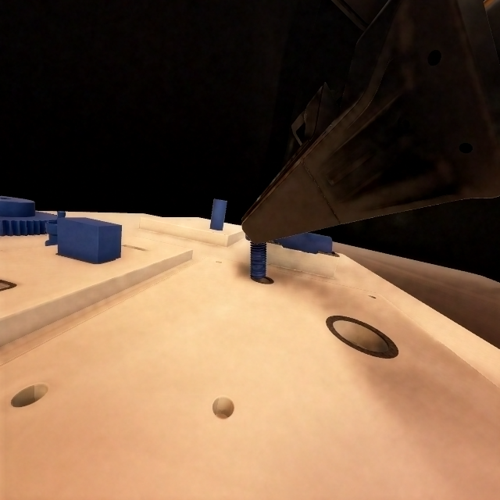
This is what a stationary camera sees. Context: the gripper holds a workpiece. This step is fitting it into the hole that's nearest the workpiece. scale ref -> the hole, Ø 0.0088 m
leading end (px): [258, 275]
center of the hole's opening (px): [262, 279]
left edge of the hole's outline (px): [254, 277]
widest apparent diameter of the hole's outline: 17 px
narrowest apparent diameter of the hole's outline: 6 px
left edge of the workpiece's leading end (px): [250, 275]
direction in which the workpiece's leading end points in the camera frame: [0.00, 0.96, 0.29]
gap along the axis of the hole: 2 mm
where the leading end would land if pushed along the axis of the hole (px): [257, 279]
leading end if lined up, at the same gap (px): [262, 276]
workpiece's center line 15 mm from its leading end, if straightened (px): [263, 248]
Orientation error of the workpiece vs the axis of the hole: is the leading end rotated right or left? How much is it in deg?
right, 9 deg
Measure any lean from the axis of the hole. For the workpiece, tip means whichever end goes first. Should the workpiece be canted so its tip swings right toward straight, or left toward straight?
Left
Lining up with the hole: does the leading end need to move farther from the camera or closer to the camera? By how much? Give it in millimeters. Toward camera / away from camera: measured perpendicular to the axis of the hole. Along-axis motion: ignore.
farther, 1 mm
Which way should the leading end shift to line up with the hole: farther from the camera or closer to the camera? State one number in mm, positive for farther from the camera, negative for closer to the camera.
1
